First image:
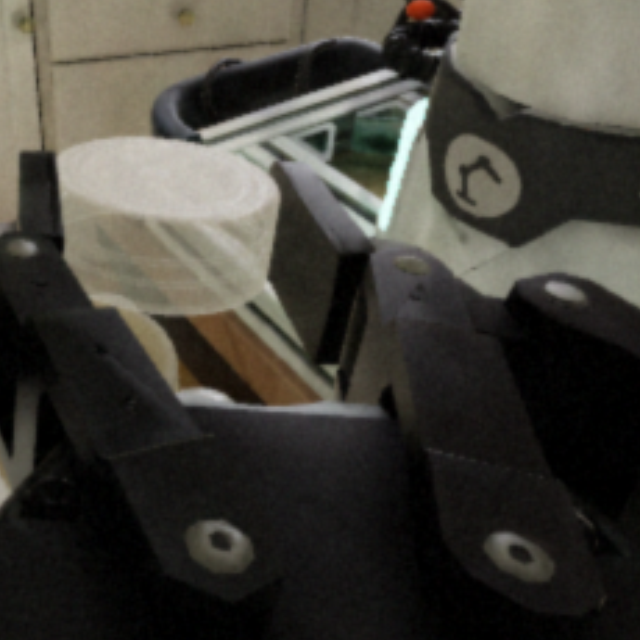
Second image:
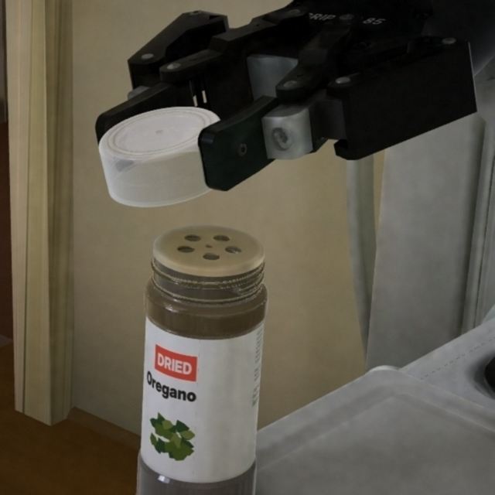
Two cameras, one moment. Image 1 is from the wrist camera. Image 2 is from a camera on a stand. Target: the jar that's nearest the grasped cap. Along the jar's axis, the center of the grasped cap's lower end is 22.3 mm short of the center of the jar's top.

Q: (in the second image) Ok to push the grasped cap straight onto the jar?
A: No. Swing the grasped cap's tail end 14° to the right and 3° further from the camera, pivoting on its lower end. Move the grasped cap 14.8 mm to the right and 6.8 mm nearer to the camera. Then slide it straight on.
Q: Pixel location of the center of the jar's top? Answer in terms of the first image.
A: [82, 358]
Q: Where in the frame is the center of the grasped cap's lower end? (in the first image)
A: [152, 257]
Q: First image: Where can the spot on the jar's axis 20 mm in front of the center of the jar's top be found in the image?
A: [75, 286]
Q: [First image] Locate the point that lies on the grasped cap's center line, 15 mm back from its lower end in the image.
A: [160, 188]
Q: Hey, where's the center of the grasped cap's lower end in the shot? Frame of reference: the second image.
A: [169, 178]
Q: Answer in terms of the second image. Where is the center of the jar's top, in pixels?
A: [208, 245]
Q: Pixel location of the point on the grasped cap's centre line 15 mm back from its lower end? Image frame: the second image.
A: [160, 139]
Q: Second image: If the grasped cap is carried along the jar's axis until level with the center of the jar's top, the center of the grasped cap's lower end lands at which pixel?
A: [167, 236]
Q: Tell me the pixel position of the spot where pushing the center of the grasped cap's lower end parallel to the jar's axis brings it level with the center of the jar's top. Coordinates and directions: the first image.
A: [154, 338]
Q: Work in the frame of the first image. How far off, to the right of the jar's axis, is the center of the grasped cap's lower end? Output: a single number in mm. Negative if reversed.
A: 15.4
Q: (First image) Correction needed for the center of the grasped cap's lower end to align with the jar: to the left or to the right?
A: left
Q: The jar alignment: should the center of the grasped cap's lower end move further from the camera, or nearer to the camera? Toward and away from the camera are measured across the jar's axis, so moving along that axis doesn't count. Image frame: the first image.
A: nearer
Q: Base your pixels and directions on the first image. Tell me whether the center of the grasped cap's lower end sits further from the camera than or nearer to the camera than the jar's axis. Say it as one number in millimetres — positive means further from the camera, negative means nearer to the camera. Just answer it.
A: 5.5
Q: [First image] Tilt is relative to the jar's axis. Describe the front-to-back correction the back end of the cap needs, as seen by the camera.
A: Leaning toward the camera
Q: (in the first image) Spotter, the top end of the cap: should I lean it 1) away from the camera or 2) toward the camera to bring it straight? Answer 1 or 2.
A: 2
